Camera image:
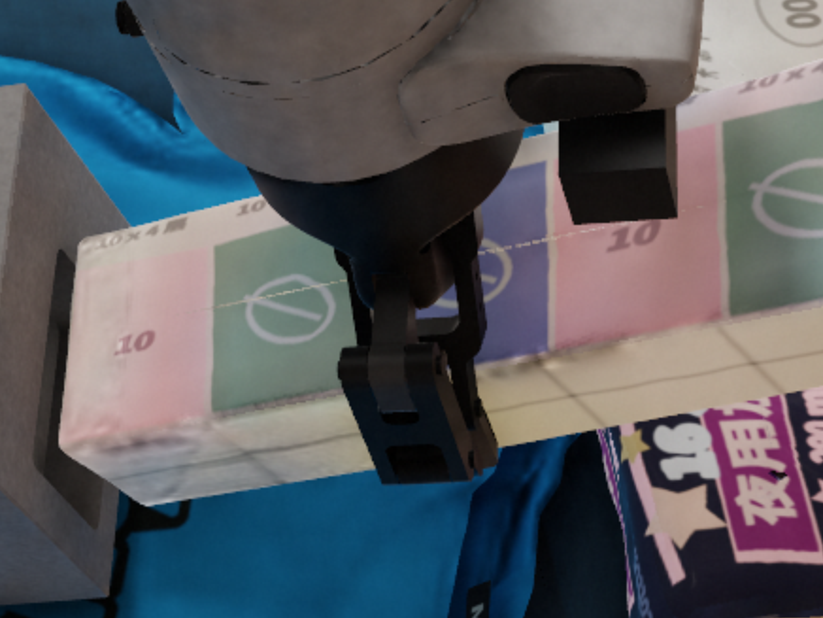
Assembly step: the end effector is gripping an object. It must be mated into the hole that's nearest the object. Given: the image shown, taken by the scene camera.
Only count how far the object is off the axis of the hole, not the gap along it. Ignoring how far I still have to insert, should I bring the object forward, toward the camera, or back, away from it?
I should bring it forward.

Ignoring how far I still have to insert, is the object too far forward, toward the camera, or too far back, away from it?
It's too far back.

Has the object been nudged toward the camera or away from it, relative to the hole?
Away from it

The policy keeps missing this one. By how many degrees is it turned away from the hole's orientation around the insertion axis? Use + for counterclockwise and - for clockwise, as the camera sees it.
1.5°

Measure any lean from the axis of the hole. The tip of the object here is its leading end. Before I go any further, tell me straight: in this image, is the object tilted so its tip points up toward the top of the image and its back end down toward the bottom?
No

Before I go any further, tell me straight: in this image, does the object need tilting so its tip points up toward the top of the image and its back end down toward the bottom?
Yes

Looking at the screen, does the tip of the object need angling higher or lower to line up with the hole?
Higher

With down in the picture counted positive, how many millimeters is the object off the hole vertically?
-4.0 mm

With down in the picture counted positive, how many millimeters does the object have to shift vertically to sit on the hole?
4.0 mm

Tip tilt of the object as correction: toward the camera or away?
As correction, the tip should be tilted 11.7° toward the camera.

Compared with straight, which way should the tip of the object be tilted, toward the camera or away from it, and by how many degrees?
Toward the camera, 11.7°
